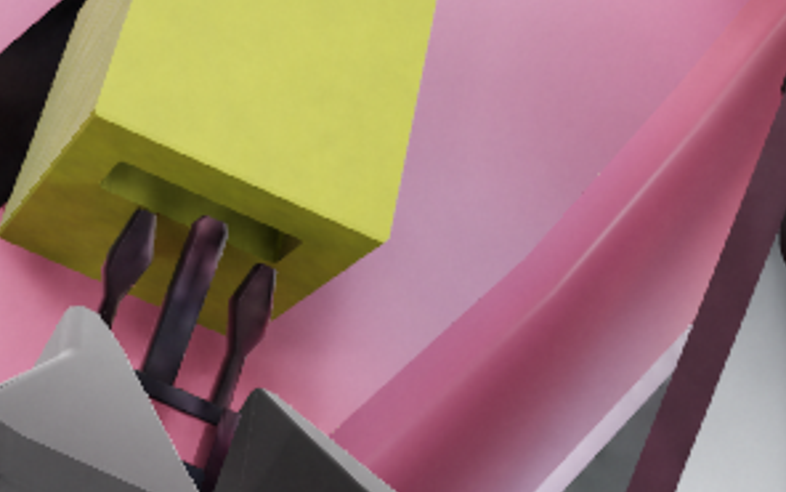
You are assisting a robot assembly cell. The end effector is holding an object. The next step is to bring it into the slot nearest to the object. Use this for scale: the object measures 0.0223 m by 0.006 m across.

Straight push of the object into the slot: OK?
No. Swing the object's rear end 5° right and 16° to the near side, pivoting on its leading end. Move the object 1.8 mm left and 1.5 mm to the far side. Then push it straight in.
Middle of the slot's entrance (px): (199, 213)
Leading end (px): (213, 220)
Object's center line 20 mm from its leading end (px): (155, 376)
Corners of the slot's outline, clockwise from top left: (120, 159), (304, 241), (275, 264), (97, 186)
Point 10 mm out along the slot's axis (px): (179, 285)
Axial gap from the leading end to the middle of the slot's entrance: 1.2 mm
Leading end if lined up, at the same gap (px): (197, 221)
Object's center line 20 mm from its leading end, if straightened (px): (171, 371)
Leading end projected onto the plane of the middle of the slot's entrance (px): (215, 212)
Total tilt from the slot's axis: 16°
